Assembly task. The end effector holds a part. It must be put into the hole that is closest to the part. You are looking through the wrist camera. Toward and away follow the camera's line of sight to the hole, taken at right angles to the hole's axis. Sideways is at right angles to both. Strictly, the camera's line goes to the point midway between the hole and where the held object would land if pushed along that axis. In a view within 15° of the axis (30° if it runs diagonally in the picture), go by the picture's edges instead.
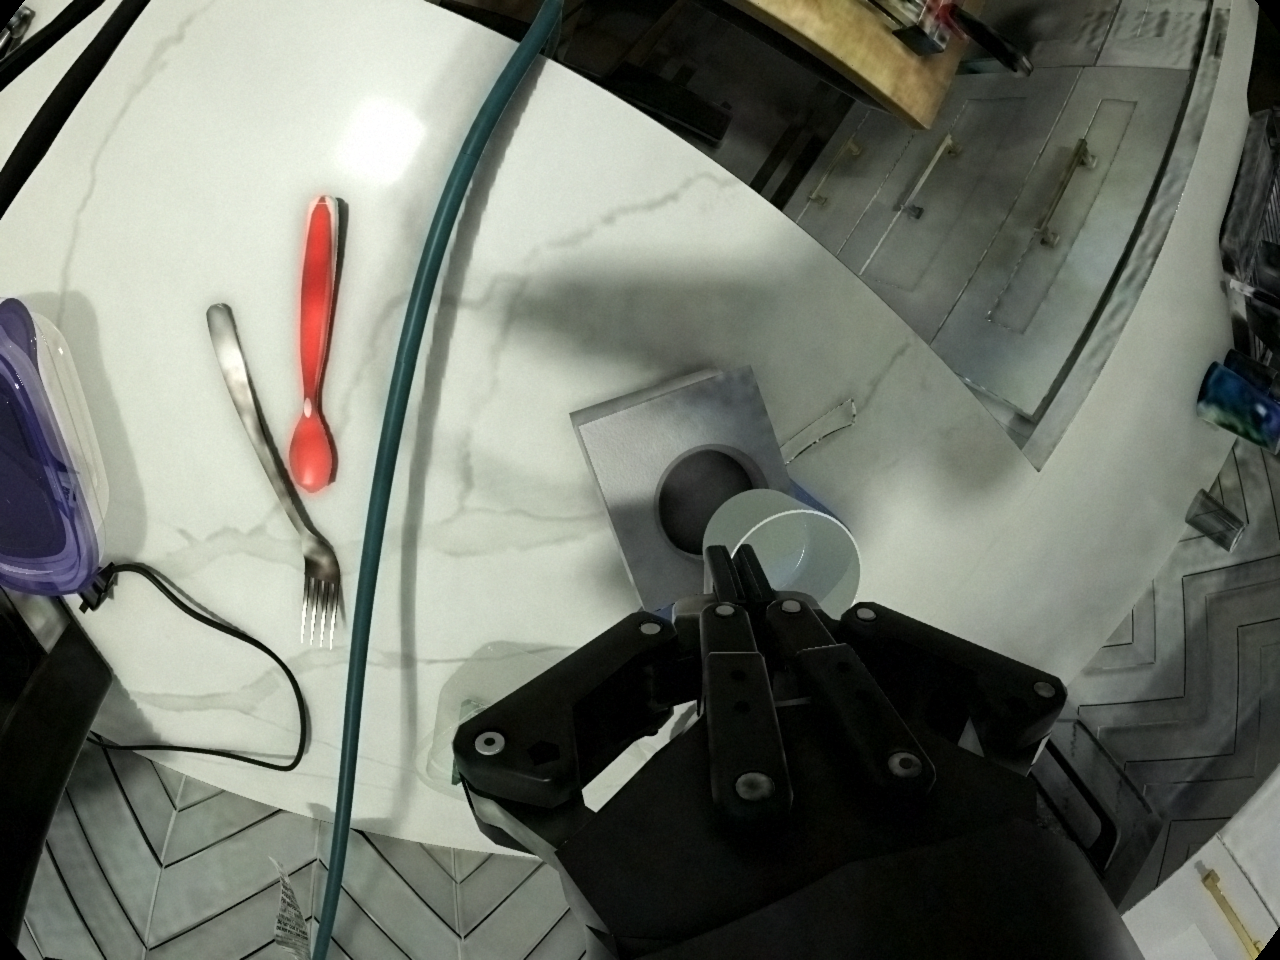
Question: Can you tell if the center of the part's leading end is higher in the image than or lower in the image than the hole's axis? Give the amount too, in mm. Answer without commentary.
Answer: 8.4 mm lower
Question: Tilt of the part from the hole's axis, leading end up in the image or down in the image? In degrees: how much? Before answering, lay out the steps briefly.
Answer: Leading end at (757, 543)
30 mm back along its center line: (779, 566)
If it were straight, that would be at (787, 556)
The difference has a component of 12.0 px down in the image
At about 2.9 px/mm, that's 12.0 / 2.9 = 4.1 mm
Its tail end leans asin(4.1 / 30) = 8° that way, so its leading end points up in the image
Final answer: 8° up
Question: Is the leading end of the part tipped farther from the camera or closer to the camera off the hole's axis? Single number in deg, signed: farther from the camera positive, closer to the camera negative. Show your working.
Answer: Leading end at (757, 543)
30 mm back along its center line: (779, 566)
If it were straight, that would be at (787, 556)
The difference has a component of 3.8 px closer to the camera
At about 2.56 px/mm, that's 3.8 / 2.56 = 1.5 mm
Its tail end leans asin(1.5 / 30) = 3° that way, so its leading end points farther from the camera
Final answer: 3
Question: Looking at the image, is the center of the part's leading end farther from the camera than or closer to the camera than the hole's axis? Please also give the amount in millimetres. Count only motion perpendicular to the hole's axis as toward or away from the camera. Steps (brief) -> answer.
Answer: Leading end at (757, 543), hole at (714, 505)
Gap along the axis ≈ 14.1 mm
Pushed straight in, it lands at (745, 538)
Its miss has a component of 41.1 px farther from the camera
Scale that way ≈ 2.25 px/mm
Offset = 41.1 / 2.25 = 18.3 mm
Final answer: 18.3 mm farther
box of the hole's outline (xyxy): [658, 448, 766, 560]
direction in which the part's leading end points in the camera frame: [-0.05, -0.15, 0.99]
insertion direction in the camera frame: [-0.15, -0.04, 0.99]
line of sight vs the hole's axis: 17°
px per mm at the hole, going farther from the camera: 2.3
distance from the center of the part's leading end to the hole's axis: 20.1 mm
